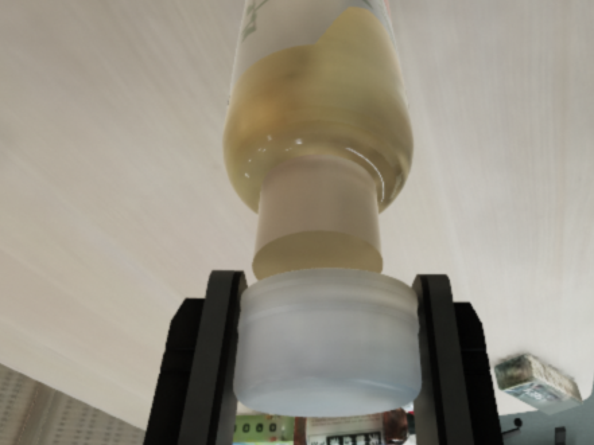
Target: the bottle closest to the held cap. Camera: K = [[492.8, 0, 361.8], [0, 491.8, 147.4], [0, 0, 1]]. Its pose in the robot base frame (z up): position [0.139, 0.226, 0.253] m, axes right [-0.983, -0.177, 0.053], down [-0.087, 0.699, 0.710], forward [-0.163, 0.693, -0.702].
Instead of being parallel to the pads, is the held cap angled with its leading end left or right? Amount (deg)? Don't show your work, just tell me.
0 deg
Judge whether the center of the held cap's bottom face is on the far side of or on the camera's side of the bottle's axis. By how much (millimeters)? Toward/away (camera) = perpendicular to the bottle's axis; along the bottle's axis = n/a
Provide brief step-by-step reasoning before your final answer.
Leading end at [329, 303], bottle at [318, 268]
Gap along the axis ≈ 15.3 mm
Pushed straight on, it lands at [329, 247]
Its miss has a component of 20.8 px towards the camera
Scale that way ≈ 2.07 px/mm
Offset = 20.8 / 2.07 = 10.0 mm
Final answer: camera's side, 10.0 mm
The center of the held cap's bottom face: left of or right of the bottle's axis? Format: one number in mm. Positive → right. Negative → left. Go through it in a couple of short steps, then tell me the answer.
Leading end at [329, 303], bottle at [318, 268]
Gap along the axis ≈ 15.3 mm
Pushed straight on, it lands at [329, 247]
Its miss has a component of 11.0 px right
Scale that way ≈ 3.81 px/mm
Offset = 11.0 / 3.81 = 2.9 mm
Final answer: +2.9
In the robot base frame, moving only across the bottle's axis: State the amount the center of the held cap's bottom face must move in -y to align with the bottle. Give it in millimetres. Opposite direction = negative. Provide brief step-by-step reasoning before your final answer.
Move right ≈ -2.9 mm, along [-0.99, -0.12, 0.00]
Move away from the camera ≈ 10.0 mm, along [-0.12, 0.99, 0.00]
y: -2.9 × -0.12 + 10.0 × 0.99 = 10.2 mm
Final answer: -10.2
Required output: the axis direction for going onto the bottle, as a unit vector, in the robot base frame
[0.00, 0.00, -1.00]
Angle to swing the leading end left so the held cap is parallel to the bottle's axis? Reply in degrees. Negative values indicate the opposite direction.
+1
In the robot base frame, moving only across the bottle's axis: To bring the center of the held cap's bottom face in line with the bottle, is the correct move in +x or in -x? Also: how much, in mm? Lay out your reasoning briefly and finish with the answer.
Move right ≈ -2.9 mm, along [-0.99, -0.12, 0.00]
Move away from the camera ≈ 10.0 mm, along [-0.12, 0.99, 0.00]
x: -2.9 × -0.99 + 10.0 × -0.12 = 1.7 mm
Final answer: +x, 1.7 mm
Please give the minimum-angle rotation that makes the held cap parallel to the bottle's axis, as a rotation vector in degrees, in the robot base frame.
[8, 0, 0]
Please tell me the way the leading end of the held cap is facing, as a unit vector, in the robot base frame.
[0.00, -0.13, -0.99]
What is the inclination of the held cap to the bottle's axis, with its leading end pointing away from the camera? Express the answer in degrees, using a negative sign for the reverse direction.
-8
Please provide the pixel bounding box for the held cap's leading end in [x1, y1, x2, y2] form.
[240, 267, 417, 330]
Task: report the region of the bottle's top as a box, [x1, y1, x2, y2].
[251, 230, 383, 300]
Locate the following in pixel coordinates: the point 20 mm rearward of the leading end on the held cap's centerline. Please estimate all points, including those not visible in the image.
[328, 397]
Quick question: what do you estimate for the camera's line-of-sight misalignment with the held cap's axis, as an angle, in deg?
70 deg
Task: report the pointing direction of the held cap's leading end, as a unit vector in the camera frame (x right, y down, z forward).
[-0.03, -0.80, 0.60]
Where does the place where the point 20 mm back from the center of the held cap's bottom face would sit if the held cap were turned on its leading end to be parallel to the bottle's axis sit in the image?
[330, 393]
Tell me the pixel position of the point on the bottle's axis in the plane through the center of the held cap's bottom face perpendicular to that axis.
[317, 322]
